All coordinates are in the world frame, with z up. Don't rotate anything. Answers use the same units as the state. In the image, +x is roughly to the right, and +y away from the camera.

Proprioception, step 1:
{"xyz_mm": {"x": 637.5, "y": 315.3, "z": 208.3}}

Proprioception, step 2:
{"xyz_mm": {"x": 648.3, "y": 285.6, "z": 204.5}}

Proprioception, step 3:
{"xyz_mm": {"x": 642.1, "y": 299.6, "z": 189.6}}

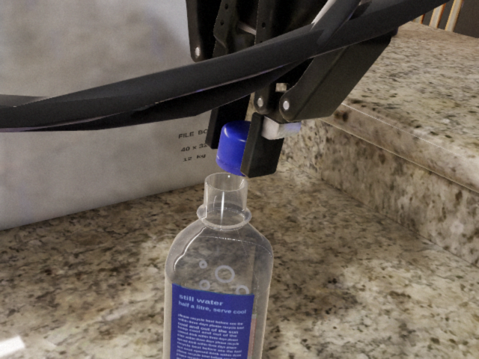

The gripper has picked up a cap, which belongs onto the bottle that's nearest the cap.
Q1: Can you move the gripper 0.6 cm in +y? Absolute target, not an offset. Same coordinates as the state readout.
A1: {"x": 642.1, "y": 305.6, "z": 189.6}
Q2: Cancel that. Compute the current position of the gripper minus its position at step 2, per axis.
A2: {"x": -6.2, "y": 14.0, "z": -14.9}
